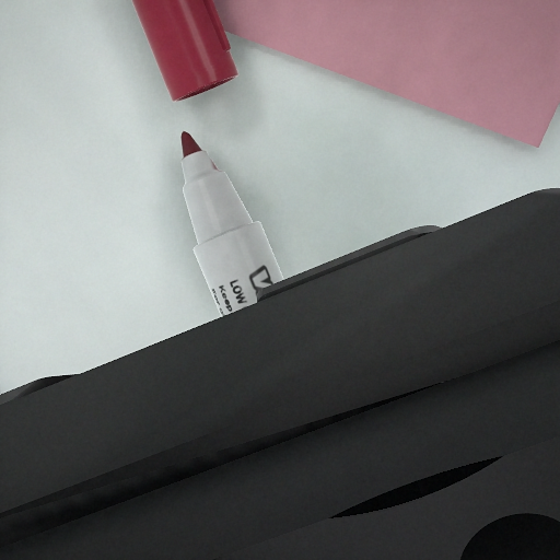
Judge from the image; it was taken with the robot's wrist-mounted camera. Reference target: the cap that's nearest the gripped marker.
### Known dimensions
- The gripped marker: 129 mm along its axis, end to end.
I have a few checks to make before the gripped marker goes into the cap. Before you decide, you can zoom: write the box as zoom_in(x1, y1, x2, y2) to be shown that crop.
zoom_in(40, 20, 270, 250)
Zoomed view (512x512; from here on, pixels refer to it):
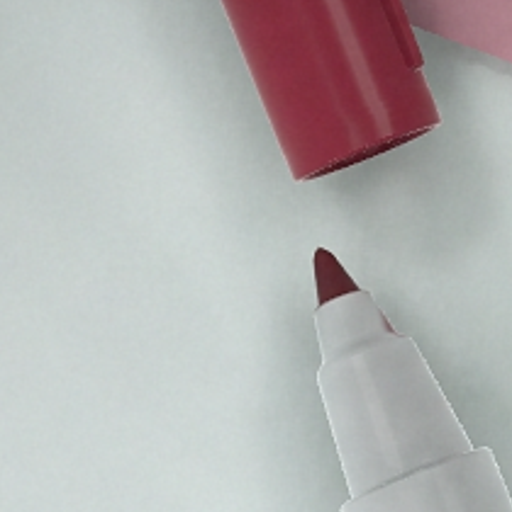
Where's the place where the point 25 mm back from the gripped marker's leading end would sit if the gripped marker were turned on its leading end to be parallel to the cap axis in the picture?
(415, 472)
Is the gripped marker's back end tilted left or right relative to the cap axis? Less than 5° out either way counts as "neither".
neither
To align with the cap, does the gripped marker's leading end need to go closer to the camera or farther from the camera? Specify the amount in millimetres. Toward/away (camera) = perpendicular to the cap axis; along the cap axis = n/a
Unclear from this view: somewhere between 9 mm closer and 6 mm farther. I'd look again from closer, or from another side.
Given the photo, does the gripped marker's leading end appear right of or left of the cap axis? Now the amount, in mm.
left, 8 mm
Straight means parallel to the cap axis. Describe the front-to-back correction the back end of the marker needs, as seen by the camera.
Leaning away from the camera
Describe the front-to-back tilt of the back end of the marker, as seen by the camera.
Leaning toward the camera
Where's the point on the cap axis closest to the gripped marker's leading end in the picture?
(393, 215)
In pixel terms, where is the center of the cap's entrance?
(369, 153)
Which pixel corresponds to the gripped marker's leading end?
(317, 245)
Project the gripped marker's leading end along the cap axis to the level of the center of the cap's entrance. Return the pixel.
(292, 185)
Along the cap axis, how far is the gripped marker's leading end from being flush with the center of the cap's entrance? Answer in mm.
6 mm
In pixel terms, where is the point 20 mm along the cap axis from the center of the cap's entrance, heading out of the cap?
(447, 346)
